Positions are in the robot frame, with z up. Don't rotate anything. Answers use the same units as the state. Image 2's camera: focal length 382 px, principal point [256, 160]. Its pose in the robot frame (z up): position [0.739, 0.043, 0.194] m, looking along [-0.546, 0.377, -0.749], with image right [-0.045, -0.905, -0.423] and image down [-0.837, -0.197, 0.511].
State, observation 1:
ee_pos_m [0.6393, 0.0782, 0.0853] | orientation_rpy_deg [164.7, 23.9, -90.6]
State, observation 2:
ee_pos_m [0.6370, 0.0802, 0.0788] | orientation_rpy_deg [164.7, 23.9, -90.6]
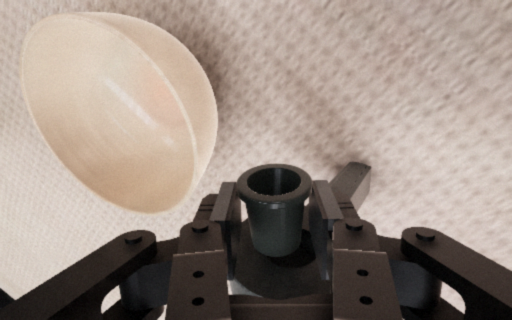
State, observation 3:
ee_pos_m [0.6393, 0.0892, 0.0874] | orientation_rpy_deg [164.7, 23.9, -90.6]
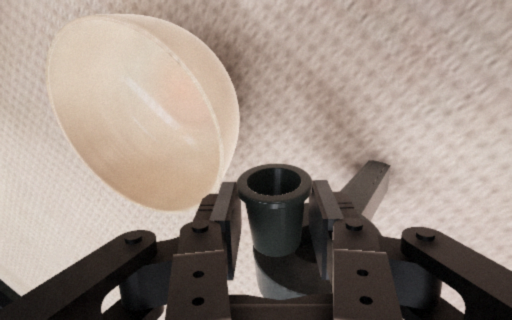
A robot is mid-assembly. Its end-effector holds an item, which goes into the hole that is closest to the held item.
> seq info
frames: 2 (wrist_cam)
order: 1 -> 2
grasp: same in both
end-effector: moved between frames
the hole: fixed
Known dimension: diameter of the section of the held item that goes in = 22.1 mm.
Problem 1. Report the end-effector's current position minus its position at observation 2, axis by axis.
[0.0023, 0.0090, 0.0086]
